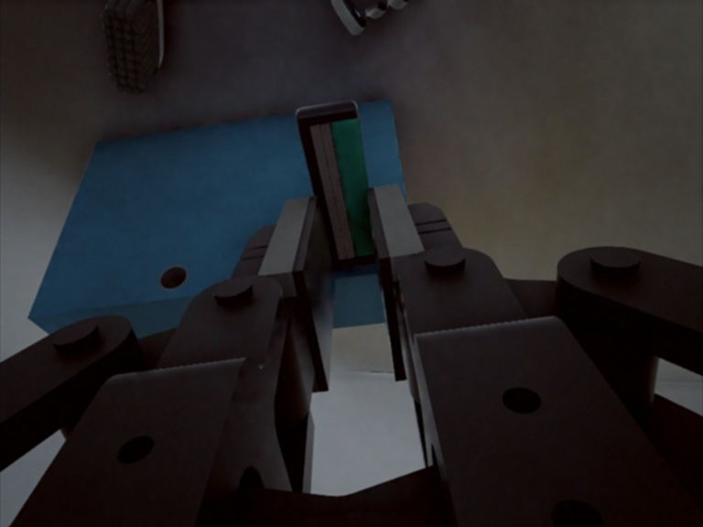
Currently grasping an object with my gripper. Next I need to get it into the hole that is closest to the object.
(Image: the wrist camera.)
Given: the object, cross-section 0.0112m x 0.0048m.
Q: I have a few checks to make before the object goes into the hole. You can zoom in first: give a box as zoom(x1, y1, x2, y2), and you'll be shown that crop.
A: zoom(250, 110, 450, 310)
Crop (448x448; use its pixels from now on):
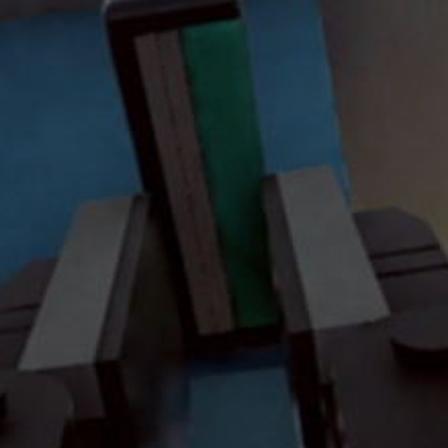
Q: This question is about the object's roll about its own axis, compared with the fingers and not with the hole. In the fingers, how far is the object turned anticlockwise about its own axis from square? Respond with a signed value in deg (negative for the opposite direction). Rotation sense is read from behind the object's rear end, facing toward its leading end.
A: -1
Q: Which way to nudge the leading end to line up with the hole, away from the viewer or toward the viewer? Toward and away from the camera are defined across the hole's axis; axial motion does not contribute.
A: Away
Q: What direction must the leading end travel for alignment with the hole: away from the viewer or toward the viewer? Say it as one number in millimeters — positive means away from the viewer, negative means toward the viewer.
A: +1.4
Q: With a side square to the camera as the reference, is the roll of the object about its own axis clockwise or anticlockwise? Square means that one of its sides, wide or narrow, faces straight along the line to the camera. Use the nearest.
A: Clockwise
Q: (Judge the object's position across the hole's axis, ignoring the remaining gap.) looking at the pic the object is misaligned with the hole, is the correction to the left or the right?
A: to the right
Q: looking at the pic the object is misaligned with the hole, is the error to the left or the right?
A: to the left
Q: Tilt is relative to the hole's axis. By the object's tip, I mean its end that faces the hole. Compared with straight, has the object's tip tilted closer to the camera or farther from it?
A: Closer to the camera.
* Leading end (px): (233, 331)
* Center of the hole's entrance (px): (256, 322)
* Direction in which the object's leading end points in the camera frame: [0.14, 0.69, 0.71]
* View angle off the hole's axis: 38 degrees
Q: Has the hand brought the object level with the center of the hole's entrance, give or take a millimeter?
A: Yes
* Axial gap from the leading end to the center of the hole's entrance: 1.0 mm
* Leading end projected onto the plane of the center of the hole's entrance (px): (234, 337)
